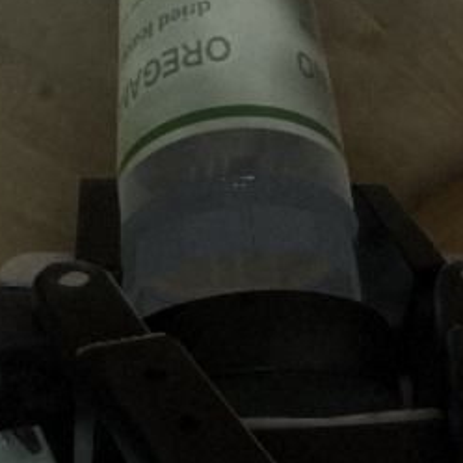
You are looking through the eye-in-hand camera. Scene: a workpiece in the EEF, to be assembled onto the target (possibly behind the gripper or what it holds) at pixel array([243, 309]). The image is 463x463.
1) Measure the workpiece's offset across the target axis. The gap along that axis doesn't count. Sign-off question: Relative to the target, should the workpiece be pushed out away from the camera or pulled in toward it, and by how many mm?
Out away from the camera, 3.0 mm
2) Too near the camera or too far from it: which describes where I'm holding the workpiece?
Too near the camera.
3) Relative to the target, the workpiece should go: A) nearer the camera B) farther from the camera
B
